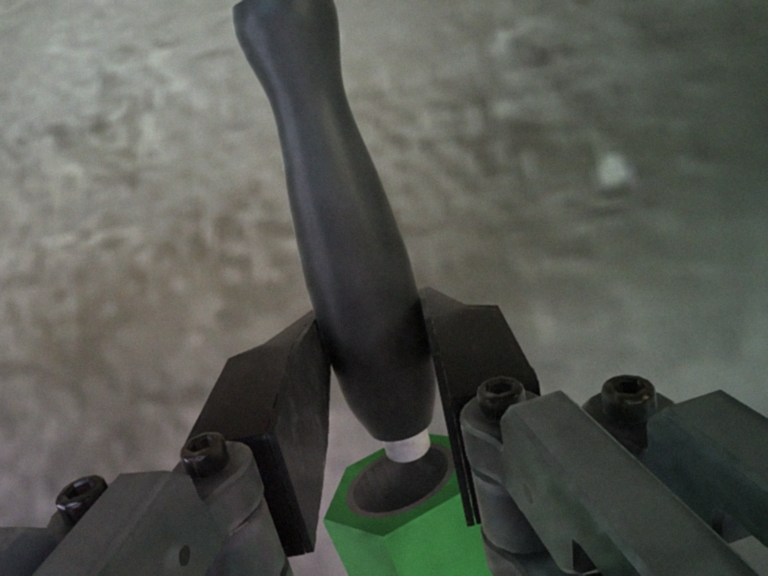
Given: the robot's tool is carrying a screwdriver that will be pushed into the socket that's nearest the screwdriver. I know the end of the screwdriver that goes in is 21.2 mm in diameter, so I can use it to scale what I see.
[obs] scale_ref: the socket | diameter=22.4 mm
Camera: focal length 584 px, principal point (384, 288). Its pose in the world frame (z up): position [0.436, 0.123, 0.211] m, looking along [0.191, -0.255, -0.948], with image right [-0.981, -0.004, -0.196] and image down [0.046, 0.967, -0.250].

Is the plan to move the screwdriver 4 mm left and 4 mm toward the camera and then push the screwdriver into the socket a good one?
No. Tilt the screwdriver's back end 6 degrees left and 6 degrees away from the camera, pivoting on its leading end. Then make that move, and push it straight in.
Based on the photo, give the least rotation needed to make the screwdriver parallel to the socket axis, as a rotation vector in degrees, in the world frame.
[4, 5, 6]
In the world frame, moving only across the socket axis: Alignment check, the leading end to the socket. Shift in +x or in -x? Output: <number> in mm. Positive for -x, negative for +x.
-2
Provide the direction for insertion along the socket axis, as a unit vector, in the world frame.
[-0.28, 0.82, -0.51]
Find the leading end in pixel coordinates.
(408, 449)
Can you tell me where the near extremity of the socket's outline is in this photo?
(410, 504)
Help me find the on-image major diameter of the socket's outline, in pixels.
103 px
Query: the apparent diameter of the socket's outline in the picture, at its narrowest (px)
53 px
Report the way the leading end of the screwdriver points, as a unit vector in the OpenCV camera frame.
[0.25, 0.91, 0.32]
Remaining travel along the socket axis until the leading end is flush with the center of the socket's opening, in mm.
3 mm
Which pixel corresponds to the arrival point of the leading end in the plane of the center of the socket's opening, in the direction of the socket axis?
(413, 460)
